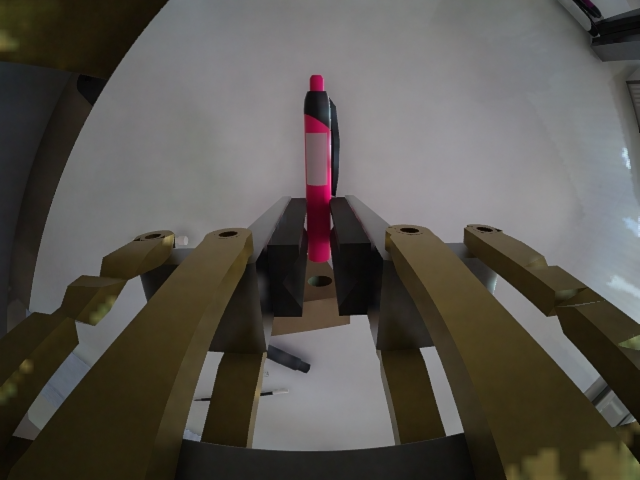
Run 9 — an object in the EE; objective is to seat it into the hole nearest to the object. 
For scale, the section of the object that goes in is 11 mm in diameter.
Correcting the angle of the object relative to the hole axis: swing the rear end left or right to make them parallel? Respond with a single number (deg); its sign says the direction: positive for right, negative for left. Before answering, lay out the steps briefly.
Leading end at (319, 256)
50 mm back along its center line: (317, 153)
If it were straight, that would be at (315, 152)
The difference has a component of 1.7 px right
At about 2.3 px/mm, that's 1.7 / 2.3 = 0.7 mm
Its rear end leans asin(0.7 / 50) = 1° that way, so its leading end points left
Final answer: -1

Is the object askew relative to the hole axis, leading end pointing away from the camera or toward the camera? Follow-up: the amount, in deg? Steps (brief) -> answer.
If it were straight, the object would be seen about 68° from end-on
It's seen about 61° from end-on
Its rear end leans 68 - 61 = 7° toward the camera, so its leading end points away from the camera
Final answer: away, 7 deg
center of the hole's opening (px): (320, 280)
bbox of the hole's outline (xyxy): [307, 275, 332, 286]
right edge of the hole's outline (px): (332, 280)
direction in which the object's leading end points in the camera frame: [0.01, 0.90, 0.43]
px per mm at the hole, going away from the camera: 0.9
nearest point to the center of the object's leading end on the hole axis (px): (319, 255)
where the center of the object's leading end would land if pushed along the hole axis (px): (320, 282)
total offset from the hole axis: 1.5 mm
